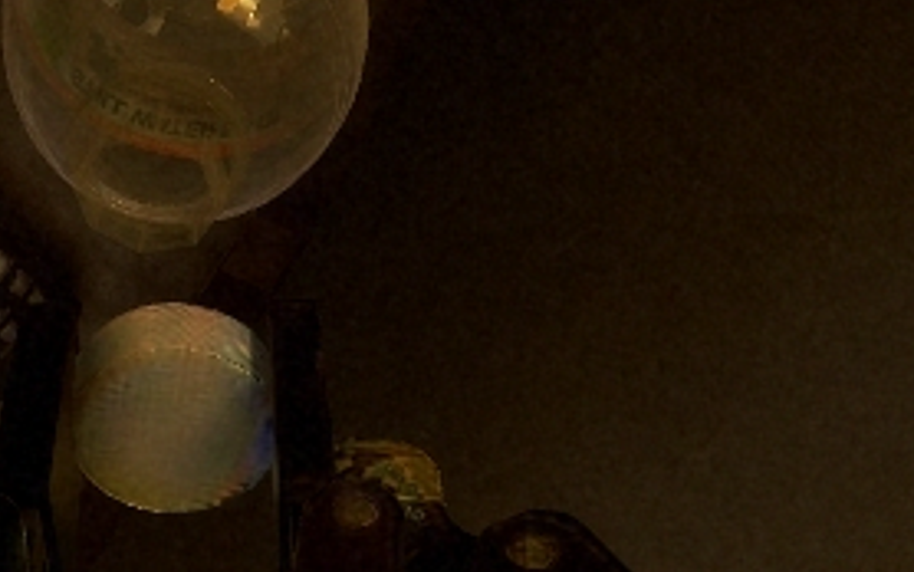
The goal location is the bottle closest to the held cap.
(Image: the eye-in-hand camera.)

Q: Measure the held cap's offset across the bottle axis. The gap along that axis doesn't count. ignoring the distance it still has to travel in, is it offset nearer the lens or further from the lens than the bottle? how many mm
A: further from the lens, 5.6 mm
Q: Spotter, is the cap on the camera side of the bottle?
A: No
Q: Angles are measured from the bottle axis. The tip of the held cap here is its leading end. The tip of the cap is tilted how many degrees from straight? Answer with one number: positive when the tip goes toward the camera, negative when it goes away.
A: -9.5°
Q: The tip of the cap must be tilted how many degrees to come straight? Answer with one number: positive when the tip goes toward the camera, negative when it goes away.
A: +9.5°
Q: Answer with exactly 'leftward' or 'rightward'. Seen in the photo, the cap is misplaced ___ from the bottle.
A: rightward
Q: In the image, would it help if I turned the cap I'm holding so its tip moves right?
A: Yes
